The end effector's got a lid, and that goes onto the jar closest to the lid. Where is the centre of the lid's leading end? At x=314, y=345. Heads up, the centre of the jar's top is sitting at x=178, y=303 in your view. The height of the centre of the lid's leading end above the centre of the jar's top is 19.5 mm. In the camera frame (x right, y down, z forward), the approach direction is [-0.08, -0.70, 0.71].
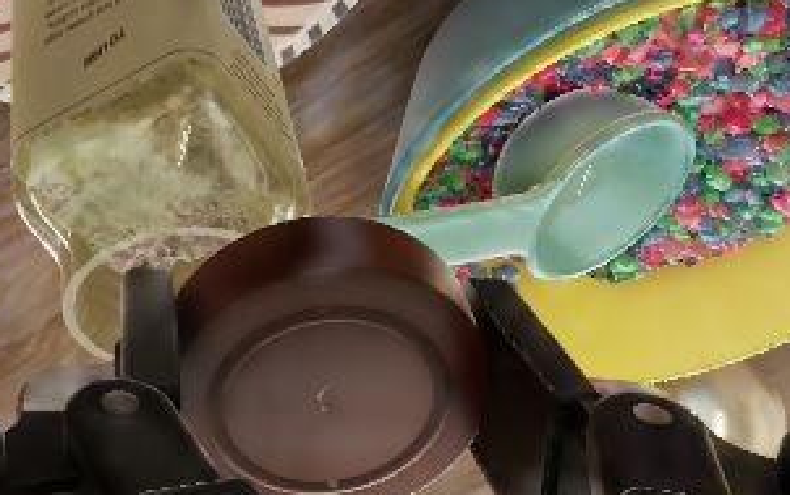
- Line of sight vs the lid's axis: 41 degrees
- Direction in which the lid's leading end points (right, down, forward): [-0.01, -0.50, 0.87]
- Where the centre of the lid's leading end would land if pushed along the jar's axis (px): x=290, y=242

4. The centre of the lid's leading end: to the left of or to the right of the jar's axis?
Right

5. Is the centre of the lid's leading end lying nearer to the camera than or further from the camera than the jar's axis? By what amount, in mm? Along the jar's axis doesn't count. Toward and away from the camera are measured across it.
Nearer, 10.9 mm

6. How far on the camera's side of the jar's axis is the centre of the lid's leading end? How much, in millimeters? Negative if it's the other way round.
10.9

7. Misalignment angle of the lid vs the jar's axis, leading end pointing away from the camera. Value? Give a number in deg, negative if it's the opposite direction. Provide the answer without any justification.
15
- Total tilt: 15 degrees
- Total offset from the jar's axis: 22.3 mm
